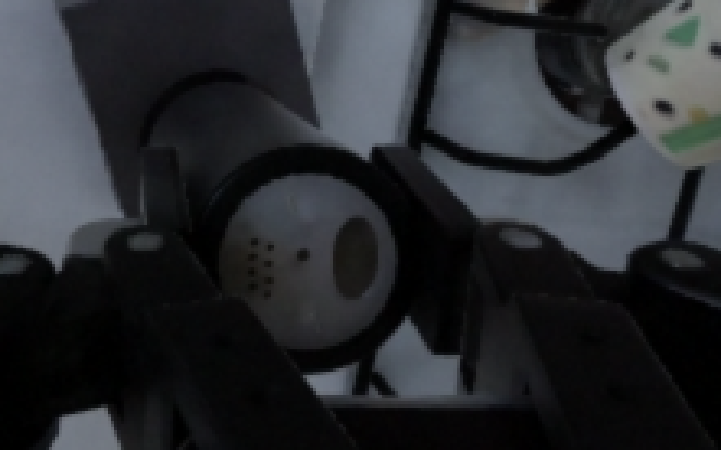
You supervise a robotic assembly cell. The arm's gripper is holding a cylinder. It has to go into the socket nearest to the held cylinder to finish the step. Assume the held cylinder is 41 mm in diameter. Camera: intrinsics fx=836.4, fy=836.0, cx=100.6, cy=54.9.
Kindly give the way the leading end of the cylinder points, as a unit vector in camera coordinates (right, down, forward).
[0.01, -0.07, 1.00]

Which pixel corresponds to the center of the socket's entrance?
(215, 145)

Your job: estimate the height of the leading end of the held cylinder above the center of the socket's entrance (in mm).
14.2

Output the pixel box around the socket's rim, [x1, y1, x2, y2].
[138, 69, 289, 217]

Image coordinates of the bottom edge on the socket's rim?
(212, 217)

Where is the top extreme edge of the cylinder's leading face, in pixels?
(224, 81)

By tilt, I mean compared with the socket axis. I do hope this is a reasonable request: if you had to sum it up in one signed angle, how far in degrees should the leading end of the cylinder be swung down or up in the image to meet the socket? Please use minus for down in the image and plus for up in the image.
+9°

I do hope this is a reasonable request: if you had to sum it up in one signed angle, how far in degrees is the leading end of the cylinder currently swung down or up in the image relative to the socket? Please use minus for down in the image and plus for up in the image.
-9°

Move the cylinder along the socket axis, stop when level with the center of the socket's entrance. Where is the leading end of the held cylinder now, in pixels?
(210, 140)

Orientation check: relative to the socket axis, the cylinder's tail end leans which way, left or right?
left

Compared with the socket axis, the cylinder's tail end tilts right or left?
left

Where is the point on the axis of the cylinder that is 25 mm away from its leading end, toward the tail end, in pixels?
(237, 177)

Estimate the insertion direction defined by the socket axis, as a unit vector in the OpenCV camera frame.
[-0.12, -0.22, 0.97]

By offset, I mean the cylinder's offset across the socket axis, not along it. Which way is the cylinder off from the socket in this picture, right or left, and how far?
Left, 1.4 mm

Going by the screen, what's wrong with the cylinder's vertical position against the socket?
It's high

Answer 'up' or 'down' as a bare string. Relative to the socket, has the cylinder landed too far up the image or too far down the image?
up
